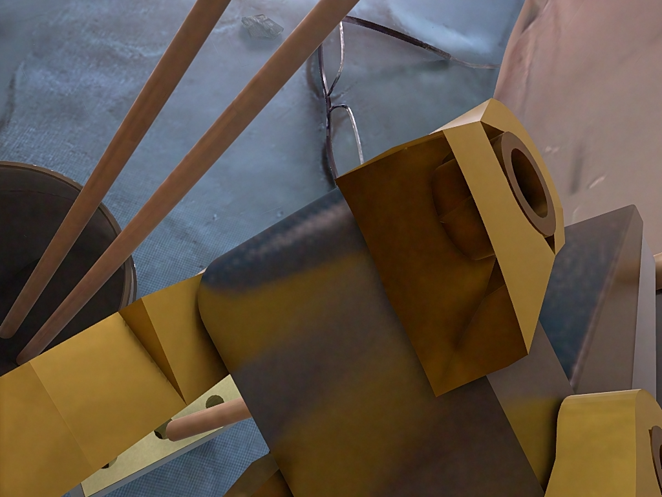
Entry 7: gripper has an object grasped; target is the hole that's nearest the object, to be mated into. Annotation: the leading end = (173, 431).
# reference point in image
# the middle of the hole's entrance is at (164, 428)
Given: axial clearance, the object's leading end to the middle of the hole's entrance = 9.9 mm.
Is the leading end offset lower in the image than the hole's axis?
Yes
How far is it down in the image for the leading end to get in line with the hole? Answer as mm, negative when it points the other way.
-3
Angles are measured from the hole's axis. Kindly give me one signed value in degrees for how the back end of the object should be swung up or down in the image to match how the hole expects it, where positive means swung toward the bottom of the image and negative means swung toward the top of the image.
+4°
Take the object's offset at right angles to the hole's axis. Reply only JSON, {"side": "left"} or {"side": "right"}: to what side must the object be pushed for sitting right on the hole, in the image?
{"side": "left"}
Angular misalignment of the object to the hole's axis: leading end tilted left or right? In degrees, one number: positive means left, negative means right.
25
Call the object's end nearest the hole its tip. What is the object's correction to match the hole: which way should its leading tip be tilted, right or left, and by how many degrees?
Right, 25 degrees
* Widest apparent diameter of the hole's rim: 23 px
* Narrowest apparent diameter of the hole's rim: 21 px
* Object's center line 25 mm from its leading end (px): (225, 414)
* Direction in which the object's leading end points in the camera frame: [-0.82, 0.40, 0.42]
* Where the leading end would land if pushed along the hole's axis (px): (166, 437)
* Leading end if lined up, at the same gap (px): (171, 421)
